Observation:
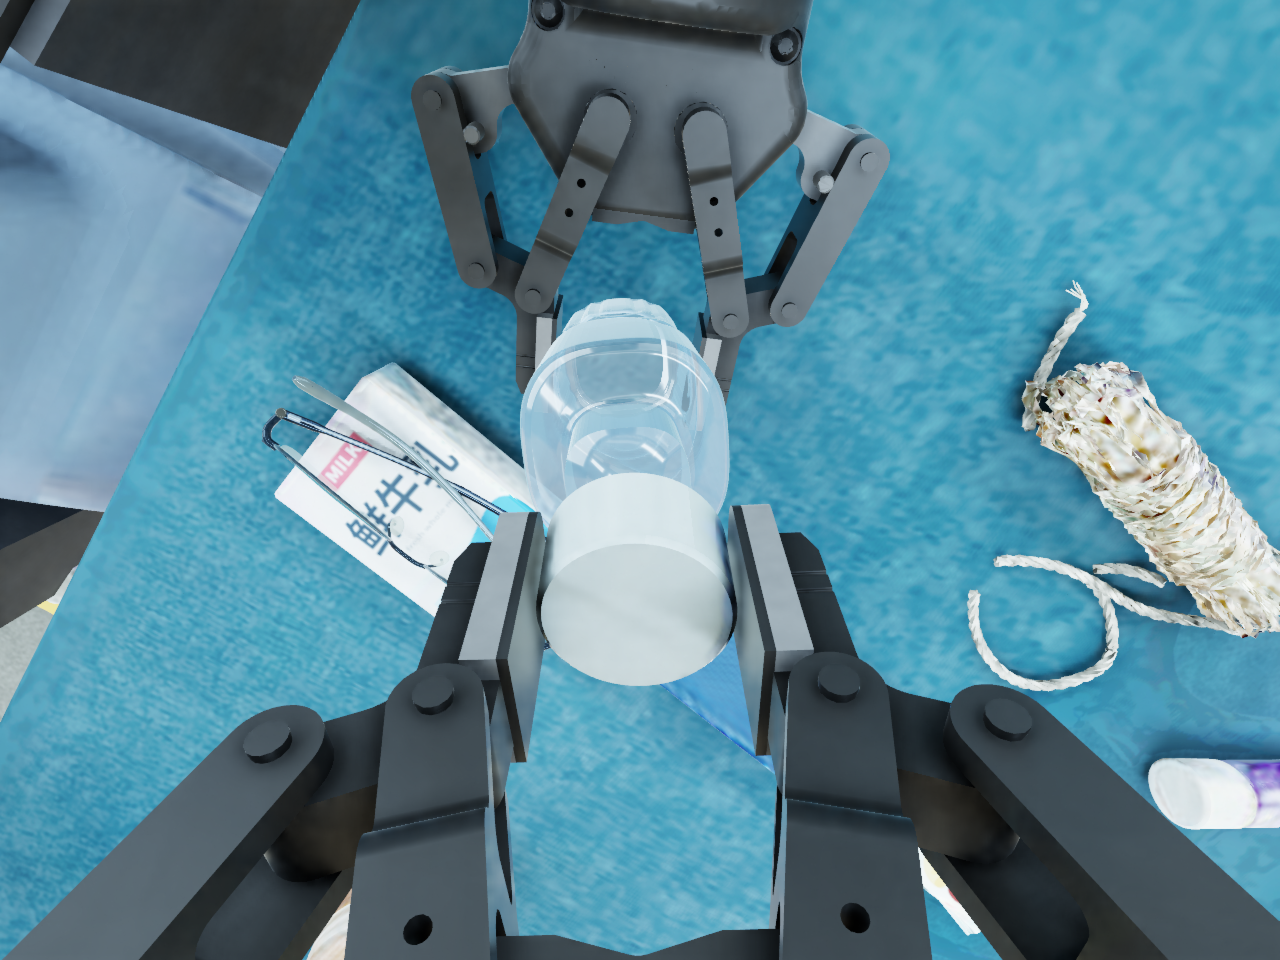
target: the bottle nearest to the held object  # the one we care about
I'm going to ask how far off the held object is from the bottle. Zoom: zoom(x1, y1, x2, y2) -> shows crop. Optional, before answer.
zoom(440, 310, 810, 680)
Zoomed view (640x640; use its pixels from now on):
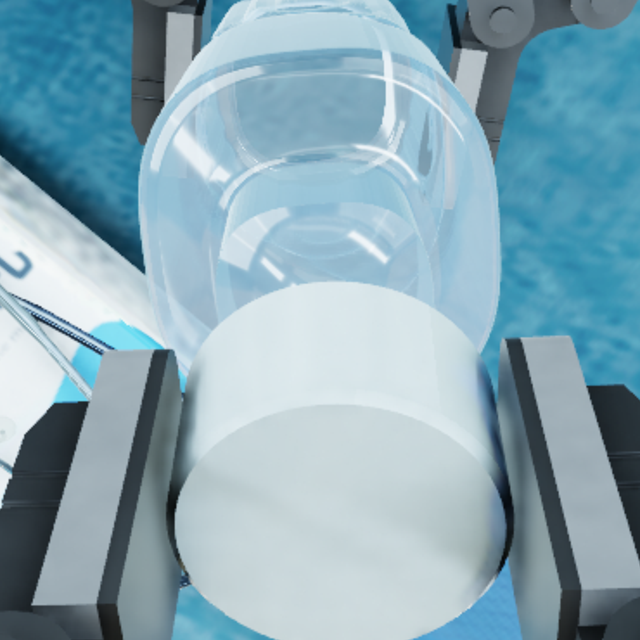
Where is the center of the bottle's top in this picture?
(326, 312)
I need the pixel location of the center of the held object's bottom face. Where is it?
(339, 414)
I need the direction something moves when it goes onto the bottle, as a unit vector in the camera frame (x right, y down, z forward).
[-0.03, -0.30, 0.95]
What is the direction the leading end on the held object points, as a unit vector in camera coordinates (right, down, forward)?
[0.00, -0.56, 0.83]
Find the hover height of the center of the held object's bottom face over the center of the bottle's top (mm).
13 mm
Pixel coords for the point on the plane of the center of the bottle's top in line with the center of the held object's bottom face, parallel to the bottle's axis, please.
(336, 373)
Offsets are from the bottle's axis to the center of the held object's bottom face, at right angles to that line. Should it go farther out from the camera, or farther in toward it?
Farther in toward the camera, 8 mm.
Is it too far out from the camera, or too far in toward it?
Too far out from the camera, 8 mm.
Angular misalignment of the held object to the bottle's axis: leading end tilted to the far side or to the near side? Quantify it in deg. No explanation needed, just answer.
Near side, 16.6 degrees
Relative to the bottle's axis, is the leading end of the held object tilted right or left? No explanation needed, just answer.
Right
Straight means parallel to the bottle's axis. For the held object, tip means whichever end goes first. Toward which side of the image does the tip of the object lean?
Right
